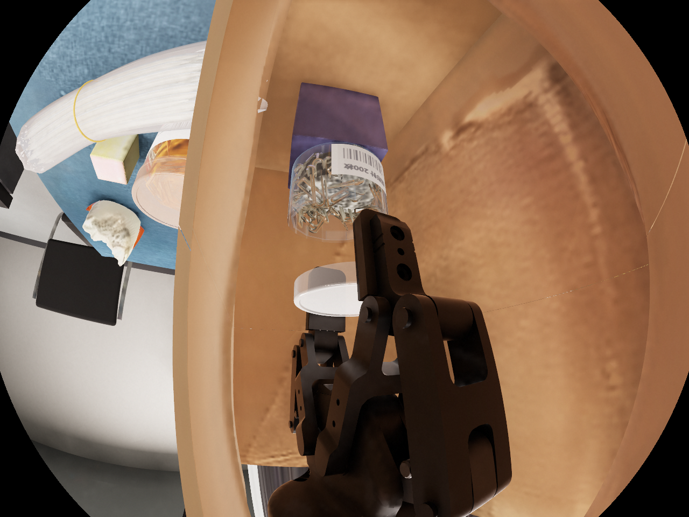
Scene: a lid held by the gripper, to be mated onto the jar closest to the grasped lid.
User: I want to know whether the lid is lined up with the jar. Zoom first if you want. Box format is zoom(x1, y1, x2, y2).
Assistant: zoom(240, 140, 460, 360)
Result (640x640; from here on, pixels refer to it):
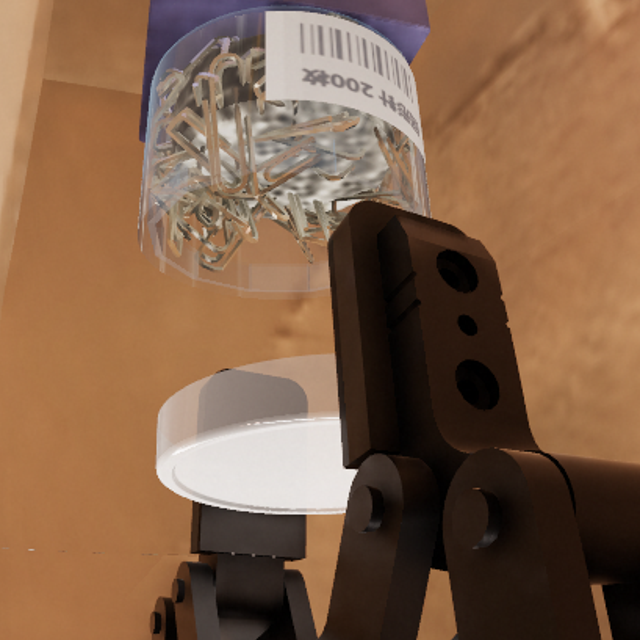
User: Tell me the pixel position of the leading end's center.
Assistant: [329, 425]
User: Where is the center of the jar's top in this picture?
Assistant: [285, 240]
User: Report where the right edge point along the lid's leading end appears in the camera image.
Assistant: [495, 417]
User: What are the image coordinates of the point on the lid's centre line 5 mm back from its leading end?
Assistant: [331, 454]
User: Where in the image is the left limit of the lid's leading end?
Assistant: [160, 431]
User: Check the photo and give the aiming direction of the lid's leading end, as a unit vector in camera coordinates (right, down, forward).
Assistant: [-0.04, -0.90, 0.43]
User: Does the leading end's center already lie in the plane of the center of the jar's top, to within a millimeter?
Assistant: No
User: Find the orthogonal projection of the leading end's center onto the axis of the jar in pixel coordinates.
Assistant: [288, 427]
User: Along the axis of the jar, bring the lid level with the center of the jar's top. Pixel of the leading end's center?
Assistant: [322, 238]
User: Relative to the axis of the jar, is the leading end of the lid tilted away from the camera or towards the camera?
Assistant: Away
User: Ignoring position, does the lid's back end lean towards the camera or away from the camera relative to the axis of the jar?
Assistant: Towards
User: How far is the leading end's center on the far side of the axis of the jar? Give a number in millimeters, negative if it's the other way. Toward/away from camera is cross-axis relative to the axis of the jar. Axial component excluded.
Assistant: -0.3
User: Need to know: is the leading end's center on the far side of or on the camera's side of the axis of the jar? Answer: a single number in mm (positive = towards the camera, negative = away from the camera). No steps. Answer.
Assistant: +0.3
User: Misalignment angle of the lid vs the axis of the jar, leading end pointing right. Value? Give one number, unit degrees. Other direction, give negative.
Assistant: -1
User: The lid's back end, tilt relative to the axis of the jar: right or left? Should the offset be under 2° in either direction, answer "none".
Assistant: none
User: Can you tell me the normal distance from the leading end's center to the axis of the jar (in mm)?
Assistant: 6.9
